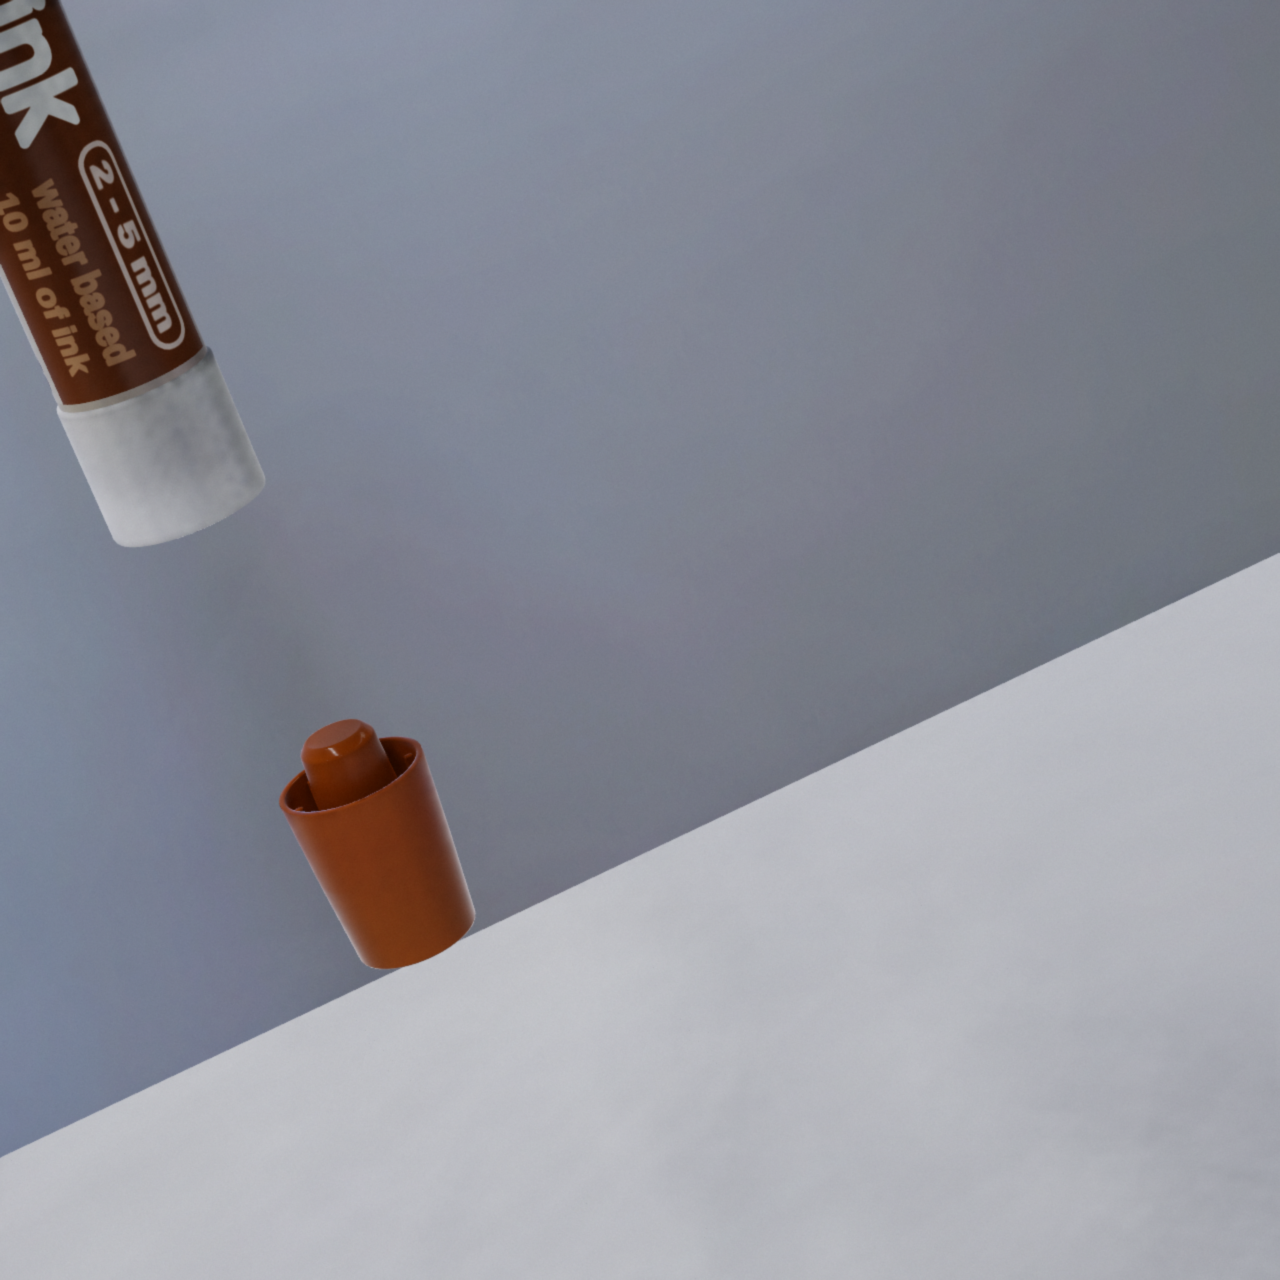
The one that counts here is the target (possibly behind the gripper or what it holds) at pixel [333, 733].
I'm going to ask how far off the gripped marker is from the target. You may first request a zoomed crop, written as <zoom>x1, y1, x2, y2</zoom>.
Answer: <zoom>0, 300, 670, 970</zoom>
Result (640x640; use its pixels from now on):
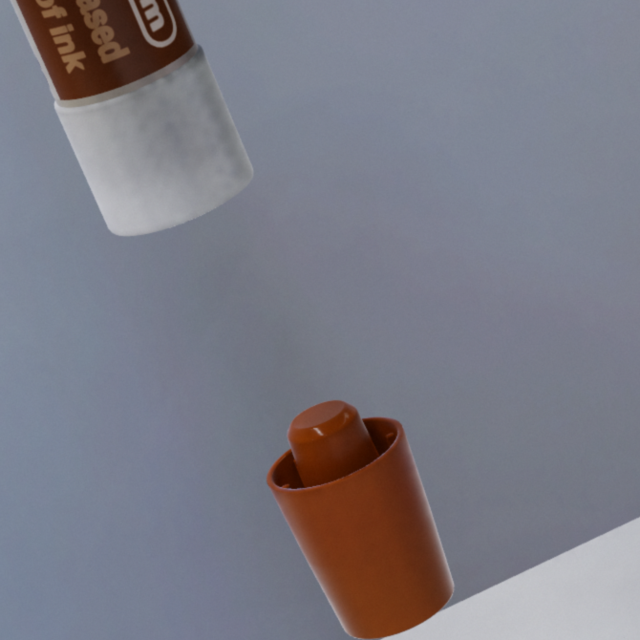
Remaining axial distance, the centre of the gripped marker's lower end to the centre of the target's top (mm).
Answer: 33 mm
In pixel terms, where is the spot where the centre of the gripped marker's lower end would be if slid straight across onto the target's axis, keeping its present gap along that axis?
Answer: (216, 174)
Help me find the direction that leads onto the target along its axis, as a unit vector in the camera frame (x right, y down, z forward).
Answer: [0.32, 0.87, 0.36]
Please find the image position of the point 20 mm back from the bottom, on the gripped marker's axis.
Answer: (114, 43)
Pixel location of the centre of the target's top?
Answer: (318, 414)
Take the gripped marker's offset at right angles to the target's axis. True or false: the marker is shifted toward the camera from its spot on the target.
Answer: True
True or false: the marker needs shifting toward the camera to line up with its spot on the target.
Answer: False
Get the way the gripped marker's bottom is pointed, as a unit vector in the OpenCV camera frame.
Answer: [0.32, 0.87, 0.37]
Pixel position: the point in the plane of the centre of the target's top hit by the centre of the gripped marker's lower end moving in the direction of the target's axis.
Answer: (286, 443)
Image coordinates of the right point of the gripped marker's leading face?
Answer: (254, 171)
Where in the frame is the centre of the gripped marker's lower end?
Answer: (182, 201)
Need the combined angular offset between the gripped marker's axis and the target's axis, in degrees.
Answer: 1 deg
